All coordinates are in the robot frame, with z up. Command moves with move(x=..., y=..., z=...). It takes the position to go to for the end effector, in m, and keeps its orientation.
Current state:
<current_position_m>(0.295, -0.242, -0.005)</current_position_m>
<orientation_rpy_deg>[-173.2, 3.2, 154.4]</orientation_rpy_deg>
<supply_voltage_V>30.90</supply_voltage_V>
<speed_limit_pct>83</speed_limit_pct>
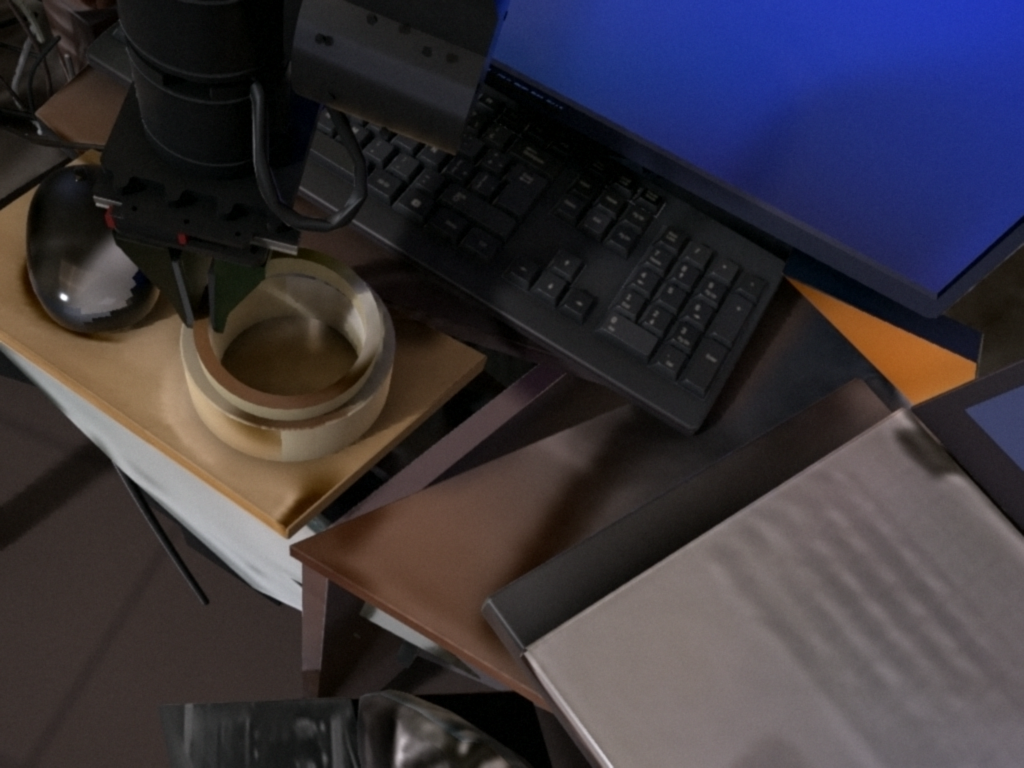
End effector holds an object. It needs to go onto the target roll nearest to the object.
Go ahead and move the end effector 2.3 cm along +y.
move(x=0.295, y=-0.219, z=-0.005)
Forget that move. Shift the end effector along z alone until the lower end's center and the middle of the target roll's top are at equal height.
move(x=0.295, y=-0.242, z=-0.013)
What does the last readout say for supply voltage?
30.90 V
